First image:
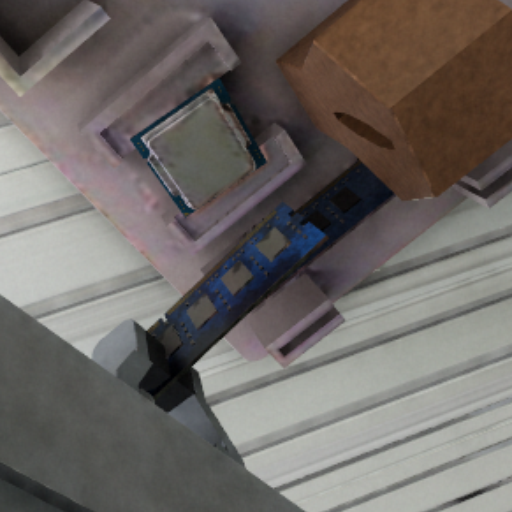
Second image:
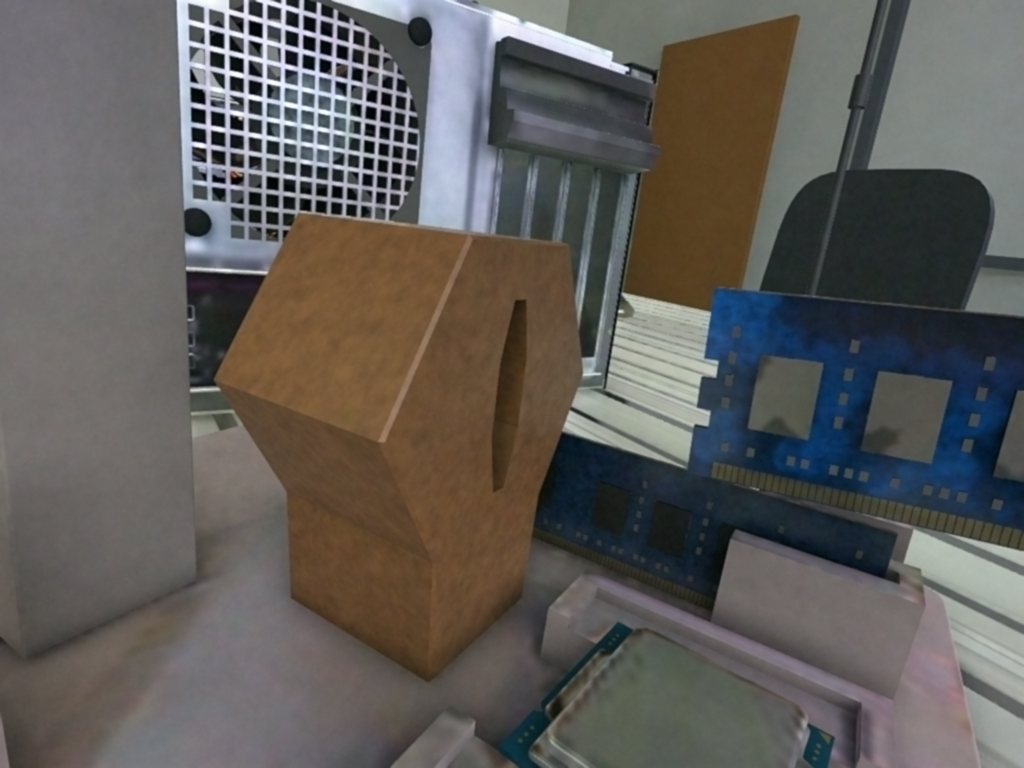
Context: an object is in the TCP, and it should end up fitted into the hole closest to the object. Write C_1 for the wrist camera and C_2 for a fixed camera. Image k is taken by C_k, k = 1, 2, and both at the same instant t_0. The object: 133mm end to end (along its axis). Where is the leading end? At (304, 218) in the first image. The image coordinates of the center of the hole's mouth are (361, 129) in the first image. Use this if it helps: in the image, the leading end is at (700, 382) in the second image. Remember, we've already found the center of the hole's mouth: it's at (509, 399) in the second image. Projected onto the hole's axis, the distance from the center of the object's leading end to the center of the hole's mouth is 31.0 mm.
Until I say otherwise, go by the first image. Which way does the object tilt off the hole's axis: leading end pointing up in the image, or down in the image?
Up
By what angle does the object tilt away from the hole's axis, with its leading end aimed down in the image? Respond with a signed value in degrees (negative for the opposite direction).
-5
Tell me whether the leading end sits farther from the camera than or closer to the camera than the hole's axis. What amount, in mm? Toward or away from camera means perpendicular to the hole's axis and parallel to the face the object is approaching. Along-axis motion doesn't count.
4.9 mm closer
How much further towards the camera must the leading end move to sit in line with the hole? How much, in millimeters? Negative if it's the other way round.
-4.9
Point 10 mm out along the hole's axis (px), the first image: (336, 150)
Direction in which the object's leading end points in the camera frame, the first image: [0.72, -0.69, -0.09]
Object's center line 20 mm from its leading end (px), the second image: (844, 406)
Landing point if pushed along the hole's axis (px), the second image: (532, 343)
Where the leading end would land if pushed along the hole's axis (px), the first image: (386, 152)
